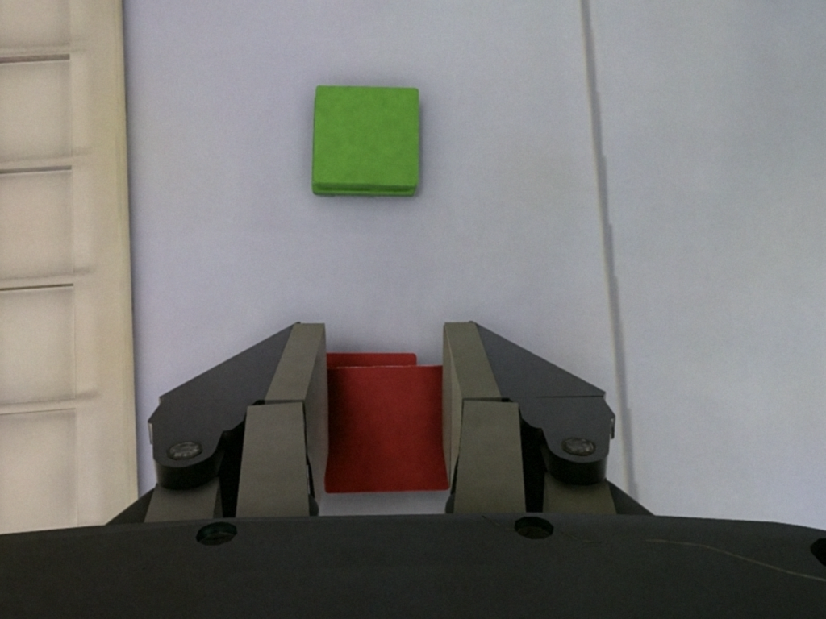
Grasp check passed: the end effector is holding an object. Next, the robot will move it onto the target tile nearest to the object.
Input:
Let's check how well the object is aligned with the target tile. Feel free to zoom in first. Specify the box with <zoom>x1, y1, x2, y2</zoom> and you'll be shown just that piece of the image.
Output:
<zoom>240, 280, 550, 590</zoom>
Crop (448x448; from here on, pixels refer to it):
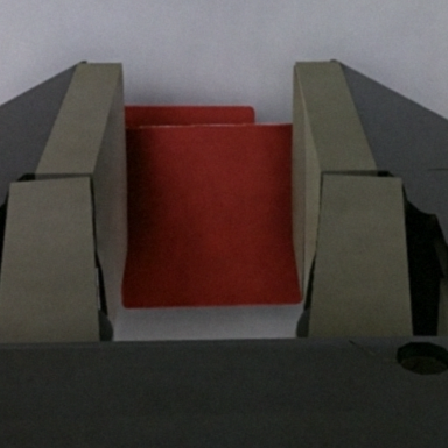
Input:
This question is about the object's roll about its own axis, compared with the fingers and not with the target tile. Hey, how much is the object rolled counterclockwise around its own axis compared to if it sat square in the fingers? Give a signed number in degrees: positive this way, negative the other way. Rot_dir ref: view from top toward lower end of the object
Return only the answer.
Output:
1
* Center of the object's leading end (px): [210, 213]
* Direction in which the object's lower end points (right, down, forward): [-0.03, 0.05, 1.00]
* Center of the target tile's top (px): [175, 184]
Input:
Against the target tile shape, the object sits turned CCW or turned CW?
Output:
CCW
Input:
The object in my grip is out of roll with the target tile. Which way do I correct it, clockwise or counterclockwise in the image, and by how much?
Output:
Clockwise, by 2°.
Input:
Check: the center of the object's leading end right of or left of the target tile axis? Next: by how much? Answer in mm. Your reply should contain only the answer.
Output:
Right, 5.7 mm
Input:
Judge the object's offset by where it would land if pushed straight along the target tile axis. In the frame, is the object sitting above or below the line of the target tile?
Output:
Below
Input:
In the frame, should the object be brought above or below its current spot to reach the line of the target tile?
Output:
Above
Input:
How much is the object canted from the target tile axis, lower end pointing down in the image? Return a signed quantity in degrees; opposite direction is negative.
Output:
-7
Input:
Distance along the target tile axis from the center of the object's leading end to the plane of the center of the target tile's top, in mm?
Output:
Can't tell exactly when looking along the axis: about 7 to 25 mm. A look from the side would help.
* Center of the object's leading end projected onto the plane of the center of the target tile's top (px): [210, 215]
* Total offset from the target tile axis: 7.5 mm
